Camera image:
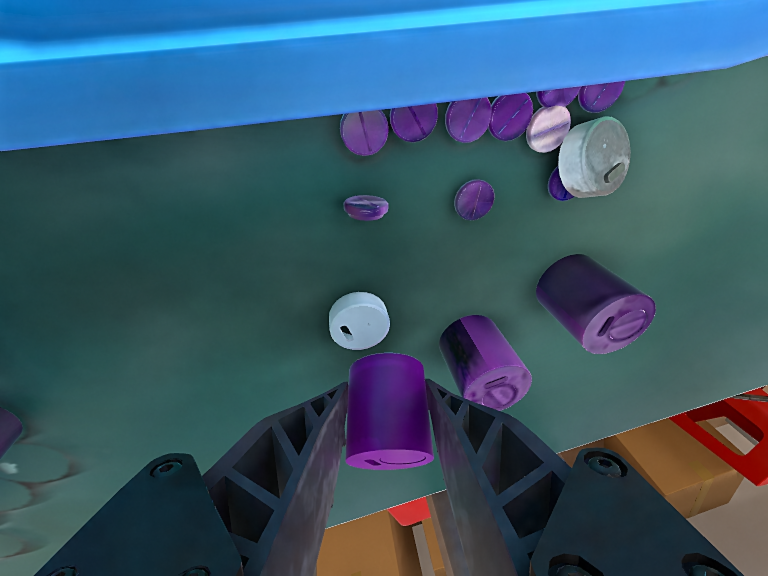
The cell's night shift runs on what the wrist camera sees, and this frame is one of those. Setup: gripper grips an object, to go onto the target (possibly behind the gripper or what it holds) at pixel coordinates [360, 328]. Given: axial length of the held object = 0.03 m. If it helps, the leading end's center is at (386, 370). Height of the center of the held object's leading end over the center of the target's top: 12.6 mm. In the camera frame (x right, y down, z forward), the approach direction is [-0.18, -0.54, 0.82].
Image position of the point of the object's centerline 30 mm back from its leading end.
(389, 460)

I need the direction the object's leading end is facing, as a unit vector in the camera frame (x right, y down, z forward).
[-0.03, -0.77, 0.64]

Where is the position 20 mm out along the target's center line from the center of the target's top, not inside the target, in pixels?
(367, 367)

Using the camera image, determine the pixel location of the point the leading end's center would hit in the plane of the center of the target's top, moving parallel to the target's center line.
(380, 346)

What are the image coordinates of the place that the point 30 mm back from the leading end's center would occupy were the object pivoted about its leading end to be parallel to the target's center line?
(405, 447)

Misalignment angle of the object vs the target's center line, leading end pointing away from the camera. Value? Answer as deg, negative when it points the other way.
-16

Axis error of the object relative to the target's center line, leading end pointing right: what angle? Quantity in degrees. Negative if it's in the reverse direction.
+11

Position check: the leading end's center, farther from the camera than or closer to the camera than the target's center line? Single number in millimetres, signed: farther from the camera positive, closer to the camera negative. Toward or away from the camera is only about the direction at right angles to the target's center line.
+11.8

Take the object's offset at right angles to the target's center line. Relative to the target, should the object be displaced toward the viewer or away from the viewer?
Toward the viewer
